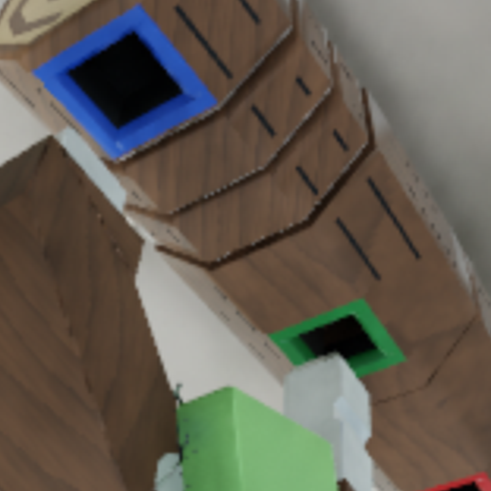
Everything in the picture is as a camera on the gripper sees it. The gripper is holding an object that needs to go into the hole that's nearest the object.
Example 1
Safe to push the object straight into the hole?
Not yet. Swing the object's rear end 4.9° further from the camera, pivoting on its leading end. Move the object 2.7 mm to the right and 5.1 mm further from the camera. Then slide it straight in.
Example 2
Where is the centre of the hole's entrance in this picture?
(338, 347)
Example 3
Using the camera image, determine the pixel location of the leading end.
(326, 372)
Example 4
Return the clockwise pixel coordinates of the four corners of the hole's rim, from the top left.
(291, 339), (354, 314), (385, 356), (324, 378)
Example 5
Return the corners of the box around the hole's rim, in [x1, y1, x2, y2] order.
[291, 314, 385, 378]
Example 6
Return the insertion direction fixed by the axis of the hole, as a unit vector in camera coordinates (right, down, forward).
[0.04, -0.79, 0.61]
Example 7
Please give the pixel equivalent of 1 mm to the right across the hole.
4.9
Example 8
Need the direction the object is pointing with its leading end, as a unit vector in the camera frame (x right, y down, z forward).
[0.09, -0.74, 0.67]
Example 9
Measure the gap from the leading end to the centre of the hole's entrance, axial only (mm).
10.5 mm
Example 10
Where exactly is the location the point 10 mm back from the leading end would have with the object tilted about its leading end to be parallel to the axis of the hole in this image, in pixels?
(328, 414)
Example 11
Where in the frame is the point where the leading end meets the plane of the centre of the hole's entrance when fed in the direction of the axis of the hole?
(324, 331)
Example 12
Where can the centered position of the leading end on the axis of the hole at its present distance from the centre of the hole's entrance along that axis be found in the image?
(341, 388)
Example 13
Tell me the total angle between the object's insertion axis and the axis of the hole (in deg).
5.2°
